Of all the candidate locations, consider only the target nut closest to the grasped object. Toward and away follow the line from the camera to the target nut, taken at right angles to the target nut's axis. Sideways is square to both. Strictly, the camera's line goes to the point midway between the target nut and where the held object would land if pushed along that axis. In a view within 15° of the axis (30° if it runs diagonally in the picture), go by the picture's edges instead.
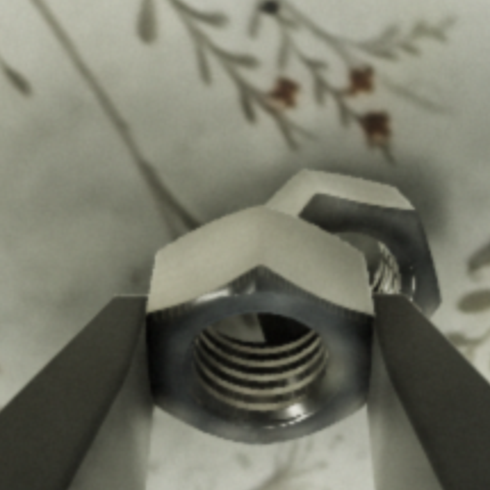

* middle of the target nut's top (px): (346, 291)
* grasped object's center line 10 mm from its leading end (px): (259, 356)
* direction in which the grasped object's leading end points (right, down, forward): [0.01, -0.49, 0.87]
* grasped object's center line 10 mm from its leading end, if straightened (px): (273, 333)
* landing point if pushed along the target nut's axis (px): (255, 274)

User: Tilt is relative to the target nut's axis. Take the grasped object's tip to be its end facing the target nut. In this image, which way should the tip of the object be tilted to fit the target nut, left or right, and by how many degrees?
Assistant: Left, 13.4 degrees

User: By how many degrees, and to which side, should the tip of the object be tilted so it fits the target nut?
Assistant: 13.4° to the left

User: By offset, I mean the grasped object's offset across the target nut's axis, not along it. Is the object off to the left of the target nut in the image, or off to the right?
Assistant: It's off to the left.

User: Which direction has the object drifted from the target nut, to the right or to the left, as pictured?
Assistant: It has drifted to the left.

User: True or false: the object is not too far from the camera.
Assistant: True

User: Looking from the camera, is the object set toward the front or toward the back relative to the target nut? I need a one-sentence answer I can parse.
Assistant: It is set toward the front.

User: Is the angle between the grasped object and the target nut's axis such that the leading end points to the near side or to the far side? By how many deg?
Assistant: near side, 12.8°

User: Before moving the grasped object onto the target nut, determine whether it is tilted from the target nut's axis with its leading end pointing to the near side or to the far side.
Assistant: near side
